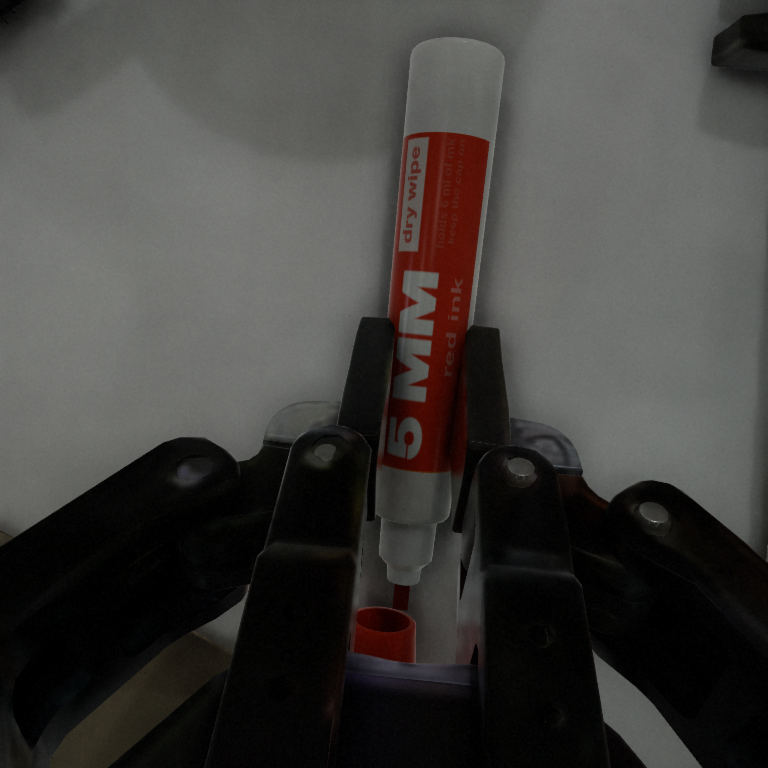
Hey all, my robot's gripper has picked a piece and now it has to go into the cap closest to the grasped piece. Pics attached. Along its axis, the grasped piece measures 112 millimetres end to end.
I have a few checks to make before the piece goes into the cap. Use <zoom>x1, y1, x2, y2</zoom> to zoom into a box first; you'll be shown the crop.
<zoom>260, 440, 540, 720</zoom>
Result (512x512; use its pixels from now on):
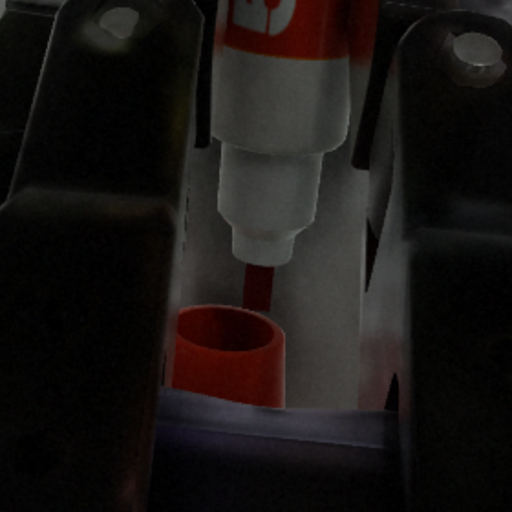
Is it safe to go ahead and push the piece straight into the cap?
Not yet. Move the piece 3.5 mm to the left and 4.9 mm further from the camera. Then guide it straight in.
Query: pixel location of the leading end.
[256, 304]
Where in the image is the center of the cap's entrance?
[223, 328]
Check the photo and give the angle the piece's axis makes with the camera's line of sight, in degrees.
66
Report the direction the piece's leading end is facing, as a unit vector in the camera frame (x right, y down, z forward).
[-0.10, 0.99, 0.11]
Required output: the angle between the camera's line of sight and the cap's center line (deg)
67
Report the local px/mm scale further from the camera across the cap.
3.5
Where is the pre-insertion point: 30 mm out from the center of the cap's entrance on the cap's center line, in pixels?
[249, 82]
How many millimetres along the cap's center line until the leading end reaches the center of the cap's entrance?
5.4 mm
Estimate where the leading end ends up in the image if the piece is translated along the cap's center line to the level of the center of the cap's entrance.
[251, 350]
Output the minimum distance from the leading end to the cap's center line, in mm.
6.0
